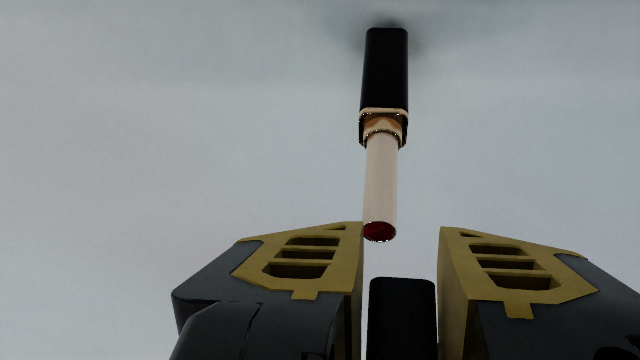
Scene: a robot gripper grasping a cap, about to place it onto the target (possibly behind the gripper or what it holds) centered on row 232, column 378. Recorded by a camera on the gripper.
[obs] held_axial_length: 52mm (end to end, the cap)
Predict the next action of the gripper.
Move the cap 5.7 mm left and 2.2 mm away from the camera. Then slide it straight on.
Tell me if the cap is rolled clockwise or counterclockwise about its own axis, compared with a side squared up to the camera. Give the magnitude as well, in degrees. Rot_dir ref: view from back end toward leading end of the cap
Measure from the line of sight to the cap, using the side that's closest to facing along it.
4° clockwise
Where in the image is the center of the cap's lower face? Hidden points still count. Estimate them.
(400, 295)
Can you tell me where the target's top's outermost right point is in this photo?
(396, 232)
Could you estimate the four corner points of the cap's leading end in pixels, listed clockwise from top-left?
(370, 275), (436, 280), (429, 314), (367, 309)
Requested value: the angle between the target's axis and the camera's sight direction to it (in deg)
52
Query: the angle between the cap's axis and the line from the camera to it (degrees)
58
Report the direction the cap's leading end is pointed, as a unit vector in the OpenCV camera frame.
[0.10, -0.73, 0.67]
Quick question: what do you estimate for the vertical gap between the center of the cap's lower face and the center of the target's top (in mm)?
19.9
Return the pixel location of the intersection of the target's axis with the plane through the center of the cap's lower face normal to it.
(376, 299)
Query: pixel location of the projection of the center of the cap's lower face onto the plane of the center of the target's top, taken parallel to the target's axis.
(401, 227)
